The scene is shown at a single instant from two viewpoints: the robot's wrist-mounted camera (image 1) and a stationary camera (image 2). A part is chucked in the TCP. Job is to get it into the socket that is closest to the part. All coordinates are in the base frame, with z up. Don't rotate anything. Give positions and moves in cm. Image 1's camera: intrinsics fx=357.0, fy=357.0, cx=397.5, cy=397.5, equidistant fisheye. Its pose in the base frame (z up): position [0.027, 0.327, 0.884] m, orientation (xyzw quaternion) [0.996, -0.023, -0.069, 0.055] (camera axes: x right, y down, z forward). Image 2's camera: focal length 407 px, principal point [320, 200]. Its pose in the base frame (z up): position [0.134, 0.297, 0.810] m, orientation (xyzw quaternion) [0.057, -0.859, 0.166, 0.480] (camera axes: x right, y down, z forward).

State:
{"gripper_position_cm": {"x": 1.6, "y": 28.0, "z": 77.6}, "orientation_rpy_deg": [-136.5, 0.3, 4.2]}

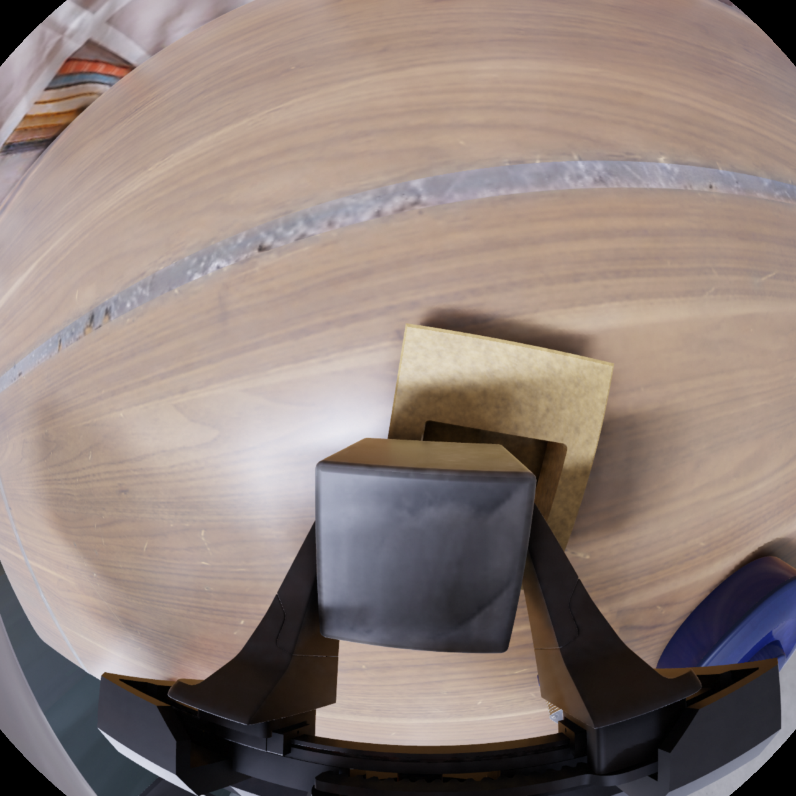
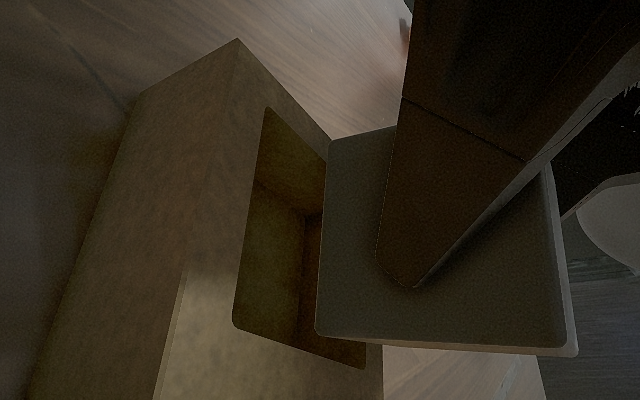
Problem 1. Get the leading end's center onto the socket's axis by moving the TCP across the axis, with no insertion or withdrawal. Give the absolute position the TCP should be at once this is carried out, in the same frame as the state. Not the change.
{"x": 3.7, "y": 28.1, "z": 77.6}

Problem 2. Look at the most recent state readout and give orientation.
[-136.5, 0.3, 4.2]

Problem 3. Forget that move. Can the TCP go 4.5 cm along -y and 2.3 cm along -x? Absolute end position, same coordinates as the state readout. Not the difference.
{"x": -0.7, "y": 23.5, "z": 77.6}
